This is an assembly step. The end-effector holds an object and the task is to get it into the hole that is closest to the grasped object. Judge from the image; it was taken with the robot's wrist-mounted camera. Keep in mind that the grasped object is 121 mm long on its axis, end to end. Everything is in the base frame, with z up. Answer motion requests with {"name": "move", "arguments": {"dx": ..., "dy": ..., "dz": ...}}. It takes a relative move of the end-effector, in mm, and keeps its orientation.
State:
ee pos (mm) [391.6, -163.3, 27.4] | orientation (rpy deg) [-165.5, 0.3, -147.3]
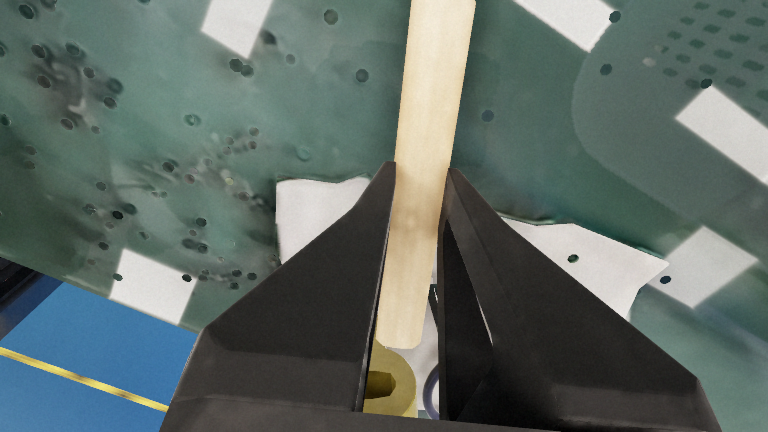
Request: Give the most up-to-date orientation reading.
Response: [-165.5, 0.3, -147.3]
